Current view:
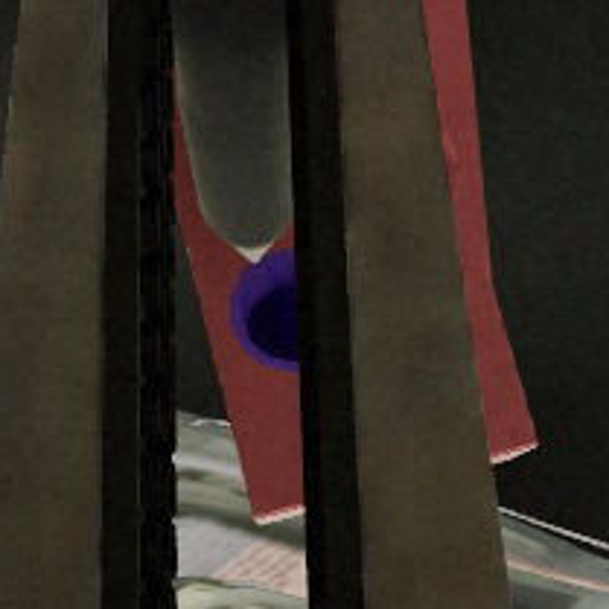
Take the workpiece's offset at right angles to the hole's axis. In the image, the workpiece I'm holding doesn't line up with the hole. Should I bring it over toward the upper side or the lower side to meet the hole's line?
lower
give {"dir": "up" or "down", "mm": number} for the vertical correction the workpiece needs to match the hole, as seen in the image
{"dir": "down", "mm": 4.2}
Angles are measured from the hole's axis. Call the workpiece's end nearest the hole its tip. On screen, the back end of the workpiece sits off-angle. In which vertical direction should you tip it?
Down
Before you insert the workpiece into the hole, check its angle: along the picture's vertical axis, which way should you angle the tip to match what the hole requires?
Up
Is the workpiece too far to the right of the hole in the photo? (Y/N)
N
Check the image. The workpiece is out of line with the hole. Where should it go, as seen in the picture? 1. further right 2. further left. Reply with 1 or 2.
1
